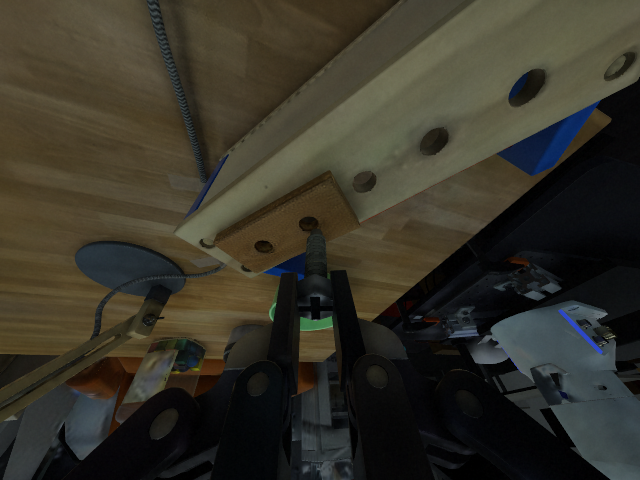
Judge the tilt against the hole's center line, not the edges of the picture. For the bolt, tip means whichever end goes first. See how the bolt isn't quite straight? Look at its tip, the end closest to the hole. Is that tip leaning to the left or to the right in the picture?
Right
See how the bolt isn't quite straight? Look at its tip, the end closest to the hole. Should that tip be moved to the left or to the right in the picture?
Left
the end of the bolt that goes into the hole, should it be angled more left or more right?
left
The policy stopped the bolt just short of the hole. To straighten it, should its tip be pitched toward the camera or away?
Its tip should be pitched toward the camera.
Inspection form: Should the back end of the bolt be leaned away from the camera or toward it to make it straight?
The back end should be leaned 7° away from the camera.
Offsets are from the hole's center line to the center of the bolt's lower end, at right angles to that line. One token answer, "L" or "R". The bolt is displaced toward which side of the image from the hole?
R
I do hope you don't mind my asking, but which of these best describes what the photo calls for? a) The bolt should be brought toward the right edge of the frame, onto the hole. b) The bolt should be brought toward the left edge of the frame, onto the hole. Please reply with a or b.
b
